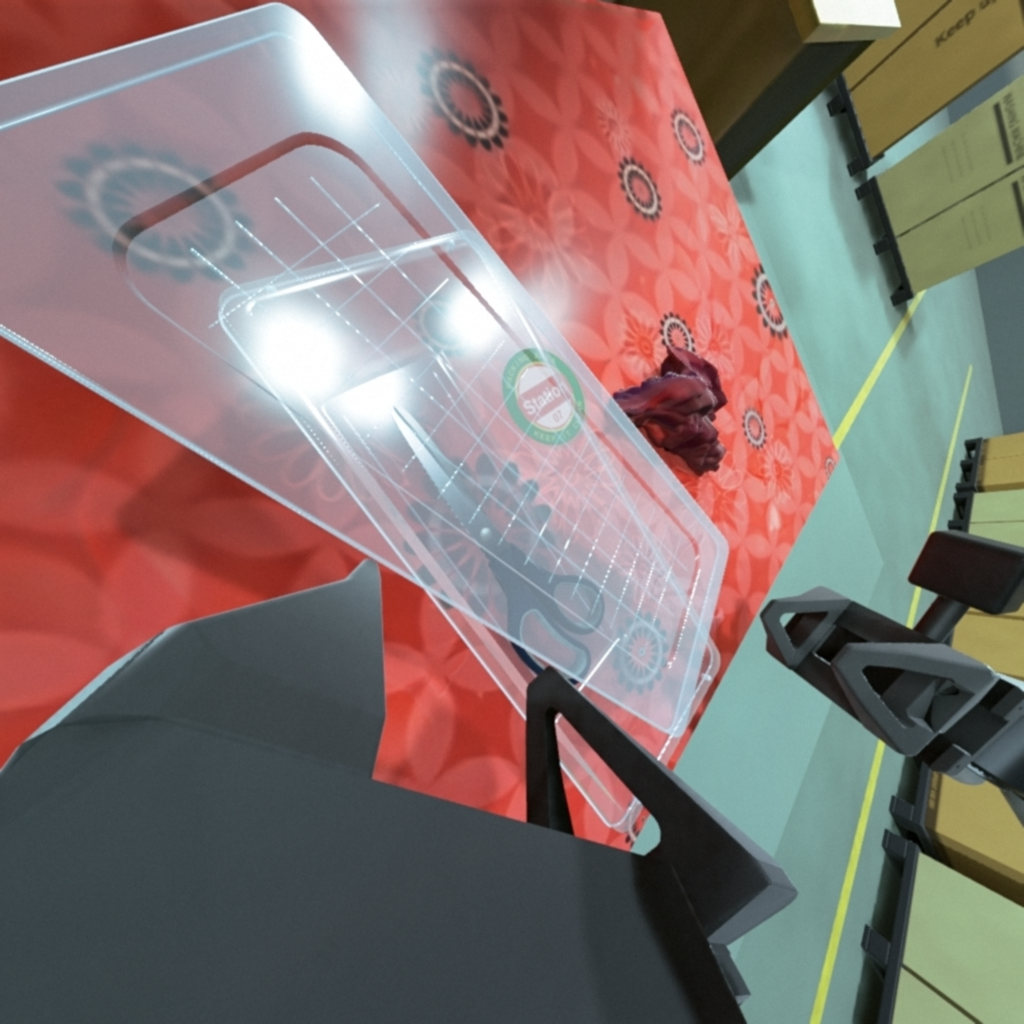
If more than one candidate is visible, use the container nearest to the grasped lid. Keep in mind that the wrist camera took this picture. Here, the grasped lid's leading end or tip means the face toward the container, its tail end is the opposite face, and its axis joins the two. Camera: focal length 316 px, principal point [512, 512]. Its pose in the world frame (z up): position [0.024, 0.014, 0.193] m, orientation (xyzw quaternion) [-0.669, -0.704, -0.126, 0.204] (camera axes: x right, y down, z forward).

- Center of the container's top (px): [552, 538]
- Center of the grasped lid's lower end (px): [531, 476]
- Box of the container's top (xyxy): [200, 224, 724, 843]
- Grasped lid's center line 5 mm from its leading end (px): [538, 474]
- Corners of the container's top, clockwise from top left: [200, 291], [476, 224], [724, 660], [624, 843]
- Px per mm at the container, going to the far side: 1.8
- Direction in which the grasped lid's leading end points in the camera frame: [-0.53, 0.08, 0.84]
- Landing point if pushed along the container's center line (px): [514, 482]
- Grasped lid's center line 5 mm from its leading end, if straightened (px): [537, 473]

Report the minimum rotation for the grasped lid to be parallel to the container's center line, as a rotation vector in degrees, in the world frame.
[5, -1, 0]

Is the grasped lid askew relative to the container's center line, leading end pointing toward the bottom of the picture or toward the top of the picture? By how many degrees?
Up, 1.8°

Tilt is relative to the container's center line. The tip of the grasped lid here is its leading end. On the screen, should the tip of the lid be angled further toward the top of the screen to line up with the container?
No

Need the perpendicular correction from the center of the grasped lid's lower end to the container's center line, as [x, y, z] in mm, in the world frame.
[24.6, 20.6, 0.0]

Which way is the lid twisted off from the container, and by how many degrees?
Counterclockwise, 19.7°

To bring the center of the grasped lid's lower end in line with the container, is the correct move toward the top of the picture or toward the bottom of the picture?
Down

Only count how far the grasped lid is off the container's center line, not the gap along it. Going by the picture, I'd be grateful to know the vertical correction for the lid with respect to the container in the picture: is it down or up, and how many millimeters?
Down, 29 mm

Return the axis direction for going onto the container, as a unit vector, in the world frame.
[0.00, 0.00, -1.00]

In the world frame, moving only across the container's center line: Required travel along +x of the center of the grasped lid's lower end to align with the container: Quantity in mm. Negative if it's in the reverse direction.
25

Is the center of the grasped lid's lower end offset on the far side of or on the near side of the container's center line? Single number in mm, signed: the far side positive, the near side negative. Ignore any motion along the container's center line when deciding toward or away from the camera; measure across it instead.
-14

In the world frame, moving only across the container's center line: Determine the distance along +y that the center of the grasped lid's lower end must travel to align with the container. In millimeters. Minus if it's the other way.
21

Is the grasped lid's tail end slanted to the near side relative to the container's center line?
No

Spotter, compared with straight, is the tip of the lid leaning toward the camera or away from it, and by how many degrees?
Toward the camera, 4.8°
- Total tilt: 5.1°
